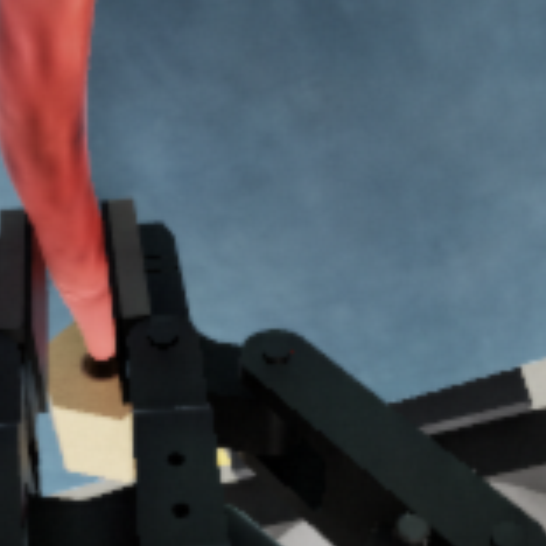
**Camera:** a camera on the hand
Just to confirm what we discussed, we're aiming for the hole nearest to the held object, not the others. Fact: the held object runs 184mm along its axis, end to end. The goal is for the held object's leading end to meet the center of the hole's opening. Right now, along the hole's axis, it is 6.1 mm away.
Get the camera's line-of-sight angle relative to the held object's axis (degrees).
19 deg

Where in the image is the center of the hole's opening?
[103, 363]

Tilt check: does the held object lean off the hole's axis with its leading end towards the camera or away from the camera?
away

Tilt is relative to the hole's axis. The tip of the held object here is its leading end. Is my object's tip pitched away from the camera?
Yes.

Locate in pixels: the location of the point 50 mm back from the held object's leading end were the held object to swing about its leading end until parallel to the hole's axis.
[87, 224]

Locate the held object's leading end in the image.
[101, 346]

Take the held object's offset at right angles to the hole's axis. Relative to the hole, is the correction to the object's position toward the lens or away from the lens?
Toward the lens

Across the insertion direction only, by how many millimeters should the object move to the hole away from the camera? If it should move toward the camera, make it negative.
-2 mm

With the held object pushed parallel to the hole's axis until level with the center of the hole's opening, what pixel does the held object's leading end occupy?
[103, 358]

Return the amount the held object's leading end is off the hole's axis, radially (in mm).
2 mm
